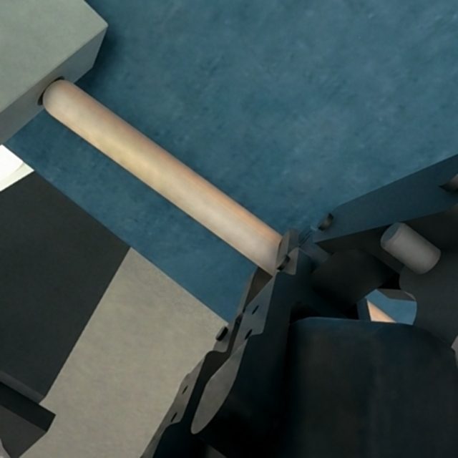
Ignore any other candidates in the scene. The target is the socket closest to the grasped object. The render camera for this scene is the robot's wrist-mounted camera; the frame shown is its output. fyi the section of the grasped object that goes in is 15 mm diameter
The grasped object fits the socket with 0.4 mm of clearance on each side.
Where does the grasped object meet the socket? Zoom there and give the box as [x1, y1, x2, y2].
[0, 40, 150, 190]
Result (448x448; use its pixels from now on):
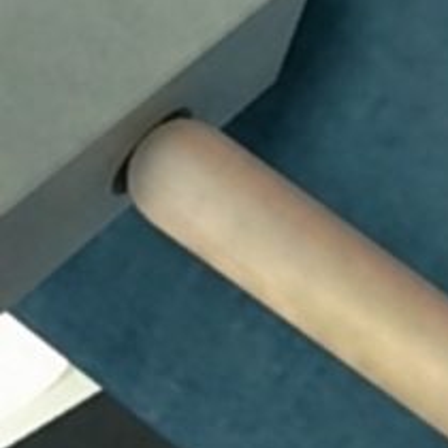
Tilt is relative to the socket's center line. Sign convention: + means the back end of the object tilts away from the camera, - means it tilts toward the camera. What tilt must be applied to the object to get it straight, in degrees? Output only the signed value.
+14
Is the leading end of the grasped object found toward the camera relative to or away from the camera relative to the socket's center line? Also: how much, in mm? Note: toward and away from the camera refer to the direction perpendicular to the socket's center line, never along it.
toward, 4.5 mm
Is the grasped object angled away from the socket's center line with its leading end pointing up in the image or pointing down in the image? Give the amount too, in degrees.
down, 5°
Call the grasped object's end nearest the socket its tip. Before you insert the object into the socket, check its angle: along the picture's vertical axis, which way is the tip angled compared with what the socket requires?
Down
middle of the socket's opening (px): (152, 151)
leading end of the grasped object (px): (153, 153)
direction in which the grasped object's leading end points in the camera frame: [-0.80, -0.60, -0.03]
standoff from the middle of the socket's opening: 1.4 mm
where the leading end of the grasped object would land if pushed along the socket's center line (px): (144, 145)
